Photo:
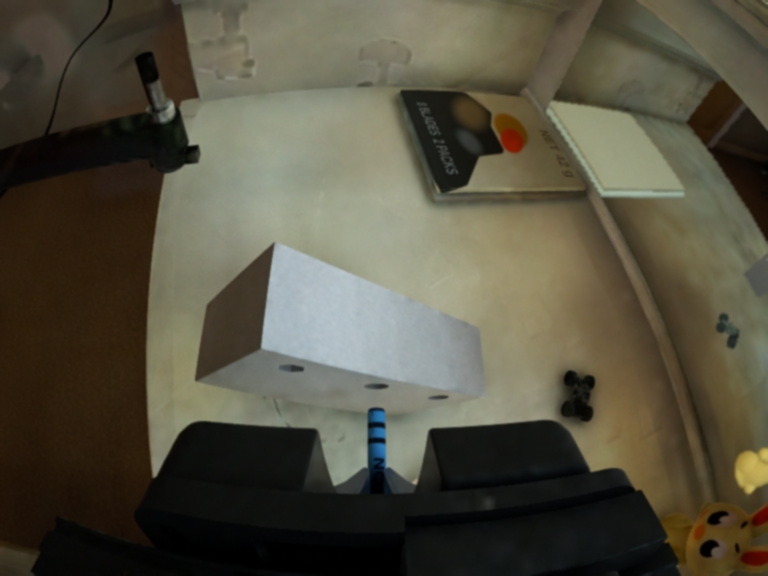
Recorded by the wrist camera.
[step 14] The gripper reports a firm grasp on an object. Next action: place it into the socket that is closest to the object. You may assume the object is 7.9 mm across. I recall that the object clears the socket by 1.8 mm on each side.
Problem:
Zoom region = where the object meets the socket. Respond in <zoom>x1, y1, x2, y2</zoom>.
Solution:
<zoom>330, 350, 460, 480</zoom>
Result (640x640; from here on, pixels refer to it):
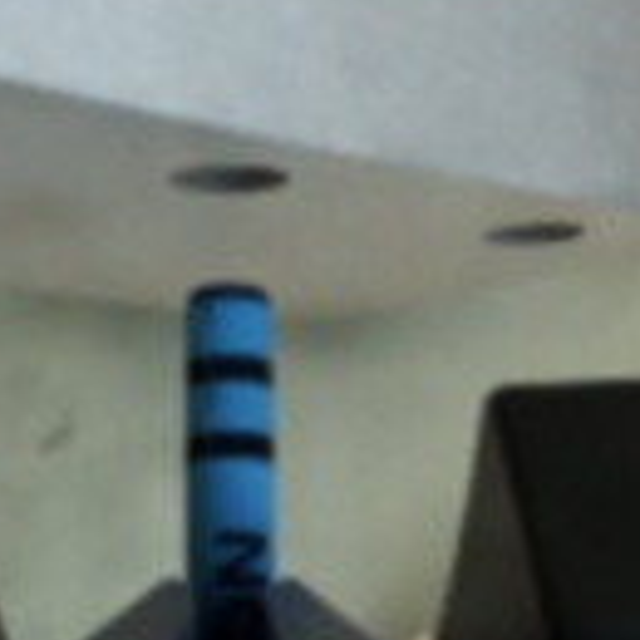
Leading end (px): (228, 293)
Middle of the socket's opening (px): (228, 179)
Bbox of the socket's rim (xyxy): [165, 165, 291, 193]
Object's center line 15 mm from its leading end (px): (229, 452)
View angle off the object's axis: 72°
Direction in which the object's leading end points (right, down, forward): [-0.01, -0.81, 0.59]
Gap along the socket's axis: 10.8 mm
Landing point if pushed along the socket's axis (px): (227, 179)
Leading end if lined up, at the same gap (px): (229, 293)
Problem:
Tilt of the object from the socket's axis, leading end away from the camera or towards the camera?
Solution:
Away
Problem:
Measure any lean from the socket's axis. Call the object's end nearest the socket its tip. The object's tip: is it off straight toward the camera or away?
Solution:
Away, by 9°.
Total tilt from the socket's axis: 9°
